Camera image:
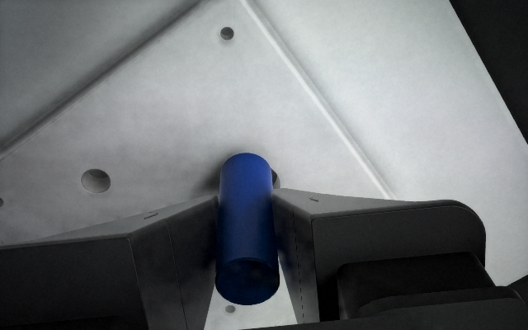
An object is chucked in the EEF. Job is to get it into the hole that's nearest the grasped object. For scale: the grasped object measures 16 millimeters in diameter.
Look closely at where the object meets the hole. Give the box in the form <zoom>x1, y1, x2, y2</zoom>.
<zoom>90, 60, 360, 330</zoom>
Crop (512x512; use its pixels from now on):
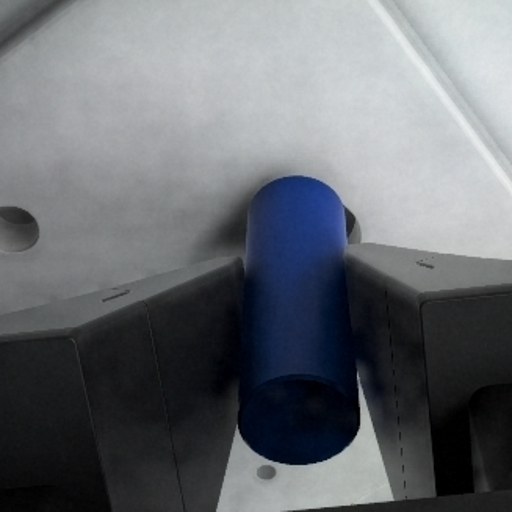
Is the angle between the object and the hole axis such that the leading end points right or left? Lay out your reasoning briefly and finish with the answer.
Leading end at (296, 215)
30 mm back along its center line: (297, 330)
If it were straight, that would be at (308, 322)
The difference has a component of 11.2 px left
At about 6.99 px/mm, that's 11.2 / 6.99 = 1.6 mm
Its rear end leans asin(1.6 / 30) = 3° that way, so its leading end points right
Final answer: right
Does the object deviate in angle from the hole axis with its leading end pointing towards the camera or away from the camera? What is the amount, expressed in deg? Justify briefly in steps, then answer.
If it were straight, the object would be seen about 31° from end-on
It's seen about 33° from end-on
Its rear end leans 33 - 31 = 2° away from the camera, so its leading end points towards the camera
Final answer: towards, 2°
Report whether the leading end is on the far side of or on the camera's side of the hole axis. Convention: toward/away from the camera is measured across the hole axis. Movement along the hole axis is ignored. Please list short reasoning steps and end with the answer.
Leading end at (296, 215), hole at (309, 240)
Gap along the axis ≈ 2.3 mm
Pushed straight in, it lands at (295, 208)
Its miss has a component of 33.1 px towards the camera
Scale that way ≈ 5.07 px/mm
Offset = 33.1 / 5.07 = 6.5 mm
Final answer: camera's side
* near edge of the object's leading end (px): (291, 174)
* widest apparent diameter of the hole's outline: 101 px
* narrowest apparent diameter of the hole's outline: 85 px
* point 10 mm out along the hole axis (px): (313, 272)
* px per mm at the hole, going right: 5.9
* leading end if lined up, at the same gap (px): (310, 247)
